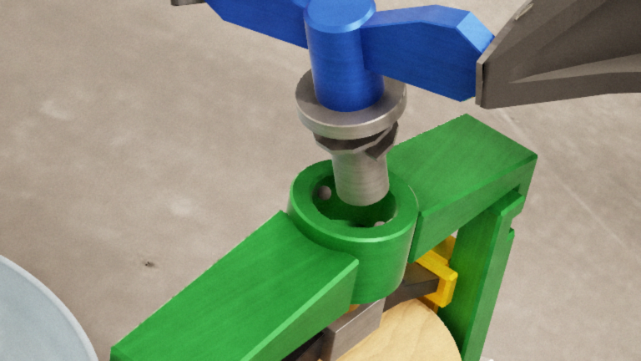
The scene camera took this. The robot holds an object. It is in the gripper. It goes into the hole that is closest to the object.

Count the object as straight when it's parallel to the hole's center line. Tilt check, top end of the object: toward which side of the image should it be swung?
Right

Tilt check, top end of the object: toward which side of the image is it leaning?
Left

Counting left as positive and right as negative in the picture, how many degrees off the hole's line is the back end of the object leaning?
13.8°

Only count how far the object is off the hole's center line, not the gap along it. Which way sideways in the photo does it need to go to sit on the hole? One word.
left

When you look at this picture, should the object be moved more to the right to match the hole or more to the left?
left

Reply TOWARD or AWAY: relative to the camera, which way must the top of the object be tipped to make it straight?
AWAY

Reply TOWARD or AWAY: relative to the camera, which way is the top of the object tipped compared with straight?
TOWARD

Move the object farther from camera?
Yes
